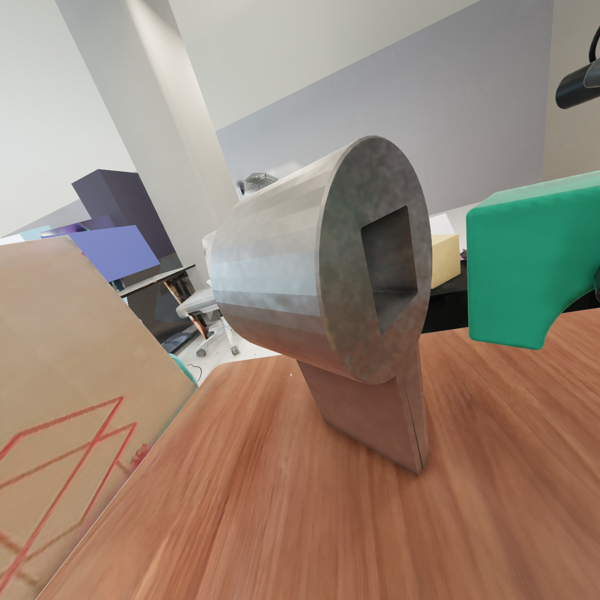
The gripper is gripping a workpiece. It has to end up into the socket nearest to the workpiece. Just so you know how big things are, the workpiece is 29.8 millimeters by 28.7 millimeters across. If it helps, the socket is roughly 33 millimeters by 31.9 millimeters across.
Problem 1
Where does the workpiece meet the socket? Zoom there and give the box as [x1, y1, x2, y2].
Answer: [240, 70, 600, 430]
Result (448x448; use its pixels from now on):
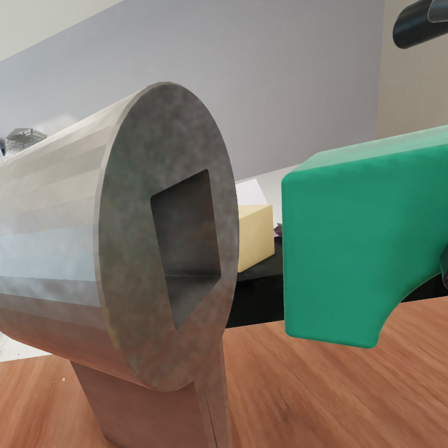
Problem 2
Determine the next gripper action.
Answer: Roll the workpiece 2° anticlockwise, as seen from its back end. Then guide it straight in.
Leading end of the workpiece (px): [298, 239]
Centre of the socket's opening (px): [192, 245]
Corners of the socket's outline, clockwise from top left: [149, 197], [208, 167], [221, 277], [175, 332]
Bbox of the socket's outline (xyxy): [149, 167, 221, 332]
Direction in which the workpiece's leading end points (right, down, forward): [-0.68, -0.07, 0.73]
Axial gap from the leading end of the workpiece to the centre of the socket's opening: 21.9 mm
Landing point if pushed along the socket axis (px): [192, 244]
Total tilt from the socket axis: 1°
